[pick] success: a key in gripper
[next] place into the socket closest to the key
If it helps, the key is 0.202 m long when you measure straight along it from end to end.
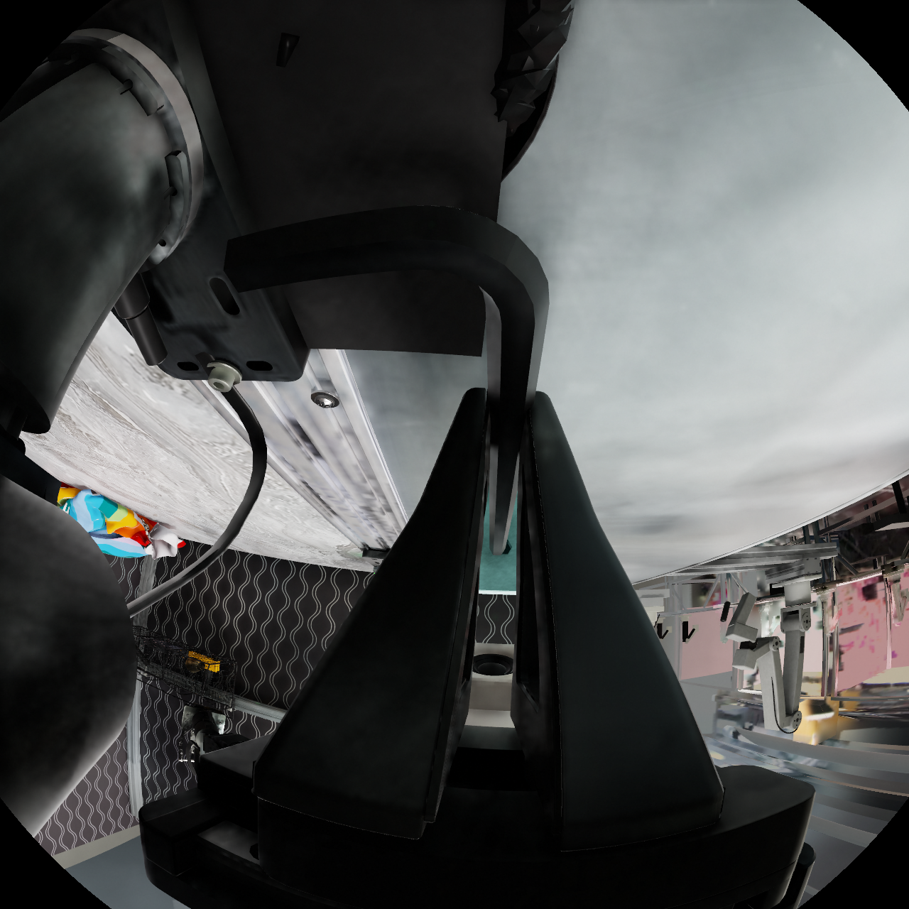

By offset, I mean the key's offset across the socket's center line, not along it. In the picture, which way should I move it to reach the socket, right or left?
right

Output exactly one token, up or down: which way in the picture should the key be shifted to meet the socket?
up

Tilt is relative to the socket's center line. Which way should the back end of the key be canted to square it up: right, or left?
It should be canted left.

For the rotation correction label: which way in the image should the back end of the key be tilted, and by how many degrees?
Left, 3°
